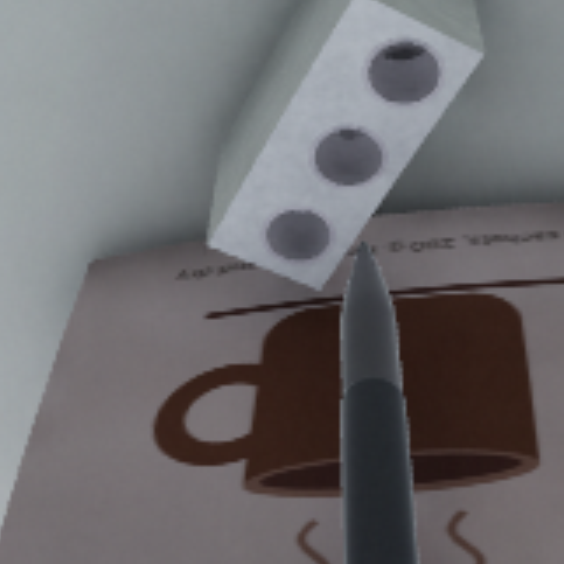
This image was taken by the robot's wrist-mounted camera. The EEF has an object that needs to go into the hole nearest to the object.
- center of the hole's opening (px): (348, 158)
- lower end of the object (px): (363, 242)
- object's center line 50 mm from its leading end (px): (373, 443)
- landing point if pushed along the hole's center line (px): (362, 171)

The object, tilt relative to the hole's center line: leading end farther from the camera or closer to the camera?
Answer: farther

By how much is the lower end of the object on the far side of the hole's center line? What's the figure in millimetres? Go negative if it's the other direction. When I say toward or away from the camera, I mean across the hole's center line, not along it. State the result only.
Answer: +2.8

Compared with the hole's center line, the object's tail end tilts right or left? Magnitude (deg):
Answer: right, 1°

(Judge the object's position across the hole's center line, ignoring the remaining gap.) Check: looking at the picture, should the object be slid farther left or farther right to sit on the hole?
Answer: Farther left

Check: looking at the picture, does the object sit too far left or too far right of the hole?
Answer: Too far right
